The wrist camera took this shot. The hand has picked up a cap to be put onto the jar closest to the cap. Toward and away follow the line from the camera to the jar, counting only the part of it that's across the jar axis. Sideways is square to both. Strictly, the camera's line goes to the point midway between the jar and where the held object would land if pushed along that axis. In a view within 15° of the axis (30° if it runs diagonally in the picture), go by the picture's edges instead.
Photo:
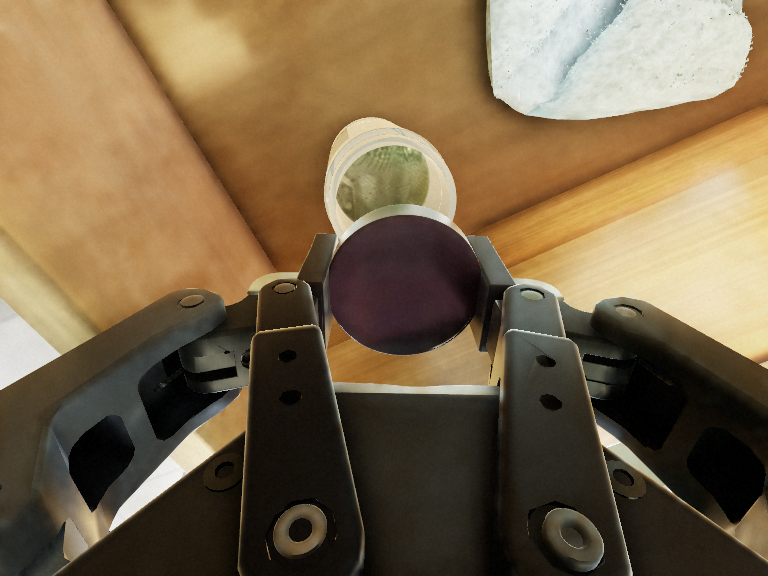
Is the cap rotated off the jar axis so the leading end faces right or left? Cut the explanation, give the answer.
right
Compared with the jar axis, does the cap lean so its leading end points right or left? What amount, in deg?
right, 6°
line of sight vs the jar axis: 17°
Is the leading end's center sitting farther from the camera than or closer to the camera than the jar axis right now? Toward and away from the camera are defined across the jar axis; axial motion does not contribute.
farther
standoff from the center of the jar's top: 5.8 mm
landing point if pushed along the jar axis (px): [399, 267]
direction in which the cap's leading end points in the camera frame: [0.01, -0.44, 0.90]
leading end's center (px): [402, 274]
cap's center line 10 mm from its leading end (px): [404, 289]
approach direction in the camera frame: [-0.11, -0.45, 0.89]
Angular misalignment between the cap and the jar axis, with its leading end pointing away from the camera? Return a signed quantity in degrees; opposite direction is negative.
+3
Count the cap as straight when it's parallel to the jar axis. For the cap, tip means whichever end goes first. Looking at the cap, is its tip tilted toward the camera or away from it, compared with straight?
away
